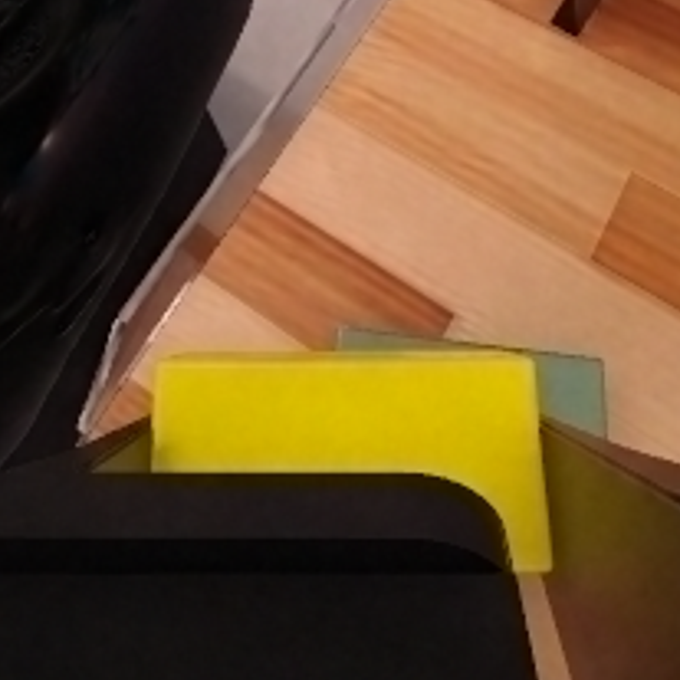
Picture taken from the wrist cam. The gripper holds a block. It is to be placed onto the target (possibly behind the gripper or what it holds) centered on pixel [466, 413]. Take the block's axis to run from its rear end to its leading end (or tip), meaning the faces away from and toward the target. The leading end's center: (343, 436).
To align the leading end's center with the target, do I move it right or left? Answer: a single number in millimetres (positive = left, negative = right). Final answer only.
-26.5
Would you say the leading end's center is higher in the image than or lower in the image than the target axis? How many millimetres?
6.3 mm lower
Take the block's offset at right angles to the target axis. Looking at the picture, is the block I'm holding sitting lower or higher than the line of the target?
lower
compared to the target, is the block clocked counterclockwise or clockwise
counterclockwise
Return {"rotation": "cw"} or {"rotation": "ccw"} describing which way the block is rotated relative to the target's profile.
{"rotation": "ccw"}
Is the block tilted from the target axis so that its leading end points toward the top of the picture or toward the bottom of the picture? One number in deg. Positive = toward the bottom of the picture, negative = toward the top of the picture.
-10
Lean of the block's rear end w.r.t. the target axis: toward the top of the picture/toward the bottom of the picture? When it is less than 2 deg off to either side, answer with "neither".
down
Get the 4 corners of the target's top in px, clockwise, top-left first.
(334, 323), (605, 356), (614, 514), (319, 472)
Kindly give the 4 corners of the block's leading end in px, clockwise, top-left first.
(182, 351), (501, 350), (516, 529), (174, 529)
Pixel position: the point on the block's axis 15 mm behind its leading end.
(344, 449)
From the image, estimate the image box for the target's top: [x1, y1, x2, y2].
[319, 323, 614, 514]
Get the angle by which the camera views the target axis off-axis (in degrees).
8
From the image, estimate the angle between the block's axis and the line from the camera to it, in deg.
7
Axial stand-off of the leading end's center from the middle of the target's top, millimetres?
Unclear from nearly end-on: roughly 31 to 53 mm. A look from the side would settle it.
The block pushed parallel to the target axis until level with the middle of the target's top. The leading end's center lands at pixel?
(345, 446)
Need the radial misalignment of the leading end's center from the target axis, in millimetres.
27.3
